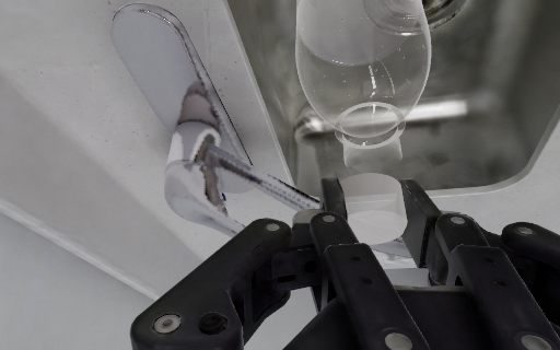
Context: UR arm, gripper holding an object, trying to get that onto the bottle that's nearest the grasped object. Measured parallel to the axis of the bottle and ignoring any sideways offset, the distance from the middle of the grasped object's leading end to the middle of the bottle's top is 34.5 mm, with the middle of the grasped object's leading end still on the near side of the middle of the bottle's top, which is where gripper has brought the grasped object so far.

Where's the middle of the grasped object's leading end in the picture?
(366, 193)
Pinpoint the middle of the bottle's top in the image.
(369, 129)
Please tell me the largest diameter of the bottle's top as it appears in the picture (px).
72 px
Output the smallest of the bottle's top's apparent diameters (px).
44 px
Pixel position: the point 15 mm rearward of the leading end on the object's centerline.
(369, 223)
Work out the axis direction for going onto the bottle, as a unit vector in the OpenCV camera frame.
[0.03, -0.84, 0.54]
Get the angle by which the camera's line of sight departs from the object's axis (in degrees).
57°
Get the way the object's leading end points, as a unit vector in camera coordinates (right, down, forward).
[0.03, -0.81, 0.58]
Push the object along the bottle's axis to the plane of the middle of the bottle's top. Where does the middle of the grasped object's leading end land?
(360, 130)
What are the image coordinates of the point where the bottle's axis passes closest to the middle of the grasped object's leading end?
(376, 191)
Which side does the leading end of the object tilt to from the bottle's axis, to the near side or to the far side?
Far side
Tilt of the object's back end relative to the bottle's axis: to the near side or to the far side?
Near side
